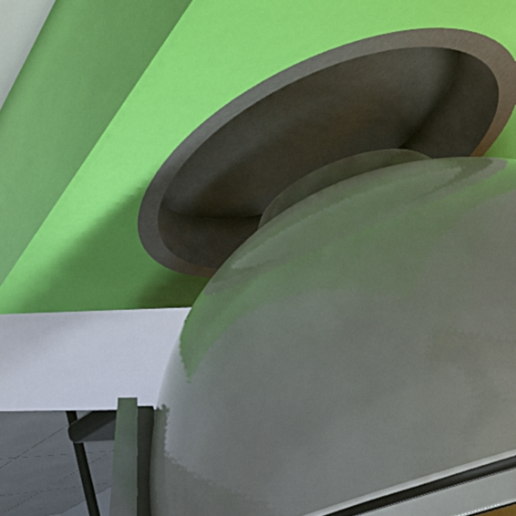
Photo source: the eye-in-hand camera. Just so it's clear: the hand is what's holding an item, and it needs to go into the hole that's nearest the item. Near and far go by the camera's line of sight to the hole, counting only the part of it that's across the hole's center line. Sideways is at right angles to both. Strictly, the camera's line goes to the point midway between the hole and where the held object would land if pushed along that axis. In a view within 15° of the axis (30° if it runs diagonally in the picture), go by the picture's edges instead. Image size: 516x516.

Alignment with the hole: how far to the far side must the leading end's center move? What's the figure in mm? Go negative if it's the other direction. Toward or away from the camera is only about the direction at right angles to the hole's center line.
-8.8

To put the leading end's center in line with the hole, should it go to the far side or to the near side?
Near side
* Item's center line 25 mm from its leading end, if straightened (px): (397, 305)
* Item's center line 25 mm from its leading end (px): (390, 307)
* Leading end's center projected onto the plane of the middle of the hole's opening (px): (339, 192)
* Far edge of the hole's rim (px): (357, 236)
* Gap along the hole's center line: 3.3 mm
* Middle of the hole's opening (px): (327, 178)
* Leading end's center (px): (346, 204)

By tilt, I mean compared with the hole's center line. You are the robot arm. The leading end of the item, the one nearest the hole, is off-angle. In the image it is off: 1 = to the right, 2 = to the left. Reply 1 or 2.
1

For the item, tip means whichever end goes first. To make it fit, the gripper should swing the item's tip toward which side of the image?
Left
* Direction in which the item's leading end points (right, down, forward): [-0.23, -0.83, 0.50]
